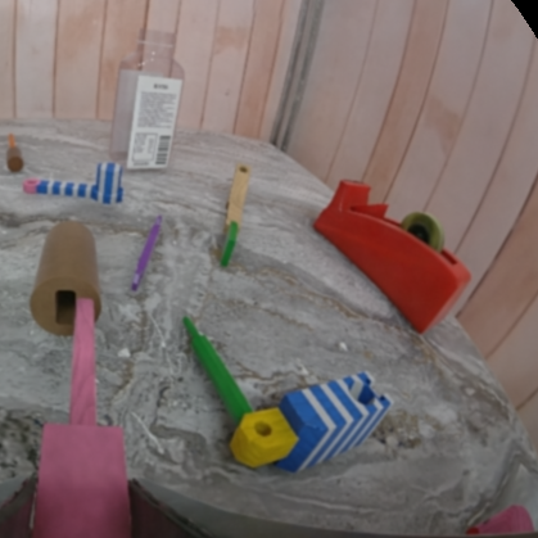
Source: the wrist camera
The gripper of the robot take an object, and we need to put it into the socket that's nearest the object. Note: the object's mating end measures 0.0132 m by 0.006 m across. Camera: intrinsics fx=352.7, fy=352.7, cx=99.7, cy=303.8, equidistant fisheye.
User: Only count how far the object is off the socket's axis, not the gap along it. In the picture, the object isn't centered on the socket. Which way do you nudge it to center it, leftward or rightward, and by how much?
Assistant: Leftward, 6.7 mm
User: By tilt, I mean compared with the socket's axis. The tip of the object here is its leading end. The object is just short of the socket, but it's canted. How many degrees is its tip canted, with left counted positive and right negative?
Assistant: -1.5°
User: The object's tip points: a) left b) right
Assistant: b
